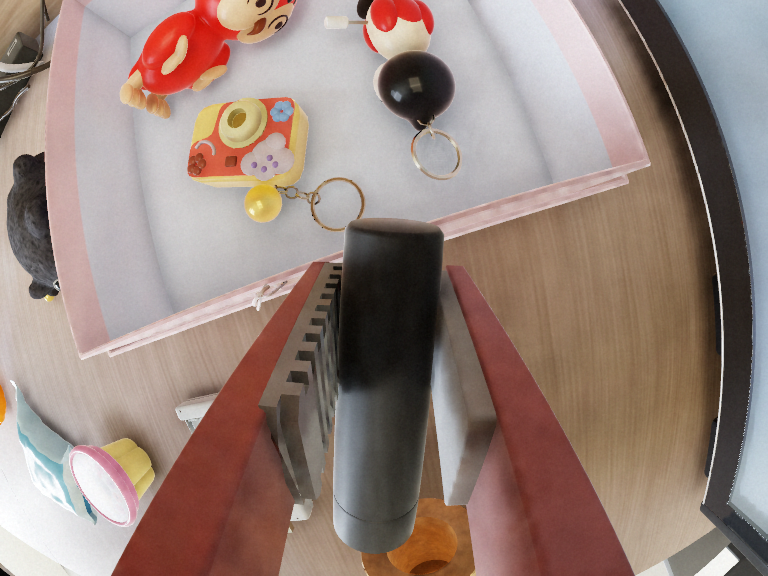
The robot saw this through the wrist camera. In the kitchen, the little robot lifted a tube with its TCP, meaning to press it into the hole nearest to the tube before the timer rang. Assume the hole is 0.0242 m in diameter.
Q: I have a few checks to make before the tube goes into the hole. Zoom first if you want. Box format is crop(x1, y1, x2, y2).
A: crop(150, 216, 510, 576)
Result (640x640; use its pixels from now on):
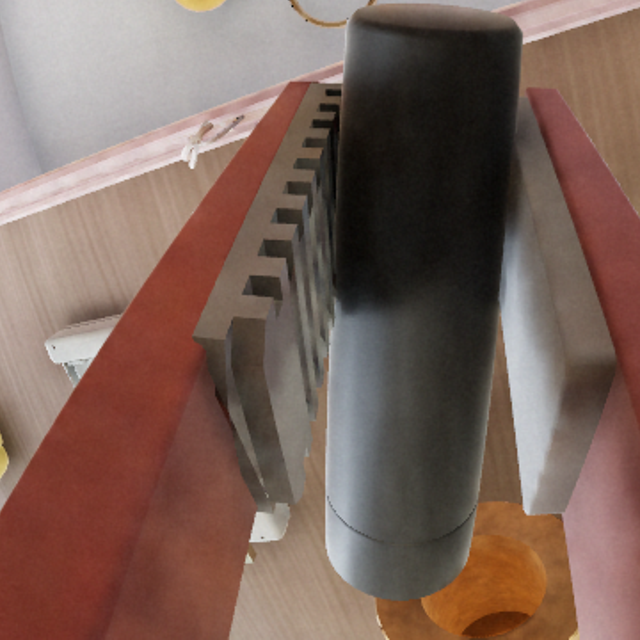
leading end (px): (397, 543)
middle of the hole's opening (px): (482, 584)
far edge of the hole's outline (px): (463, 539)
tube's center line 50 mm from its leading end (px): (415, 312)
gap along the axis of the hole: 23 mm
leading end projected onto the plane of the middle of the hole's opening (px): (424, 601)

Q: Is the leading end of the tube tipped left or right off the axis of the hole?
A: left

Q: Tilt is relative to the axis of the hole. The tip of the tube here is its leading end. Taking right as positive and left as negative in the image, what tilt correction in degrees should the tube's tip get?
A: 14°

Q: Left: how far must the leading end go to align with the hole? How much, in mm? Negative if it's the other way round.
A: -12

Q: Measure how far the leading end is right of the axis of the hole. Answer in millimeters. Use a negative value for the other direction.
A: -12

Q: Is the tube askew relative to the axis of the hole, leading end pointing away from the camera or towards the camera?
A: away

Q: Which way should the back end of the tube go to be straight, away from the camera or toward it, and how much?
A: Away from the camera, 5 degrees.
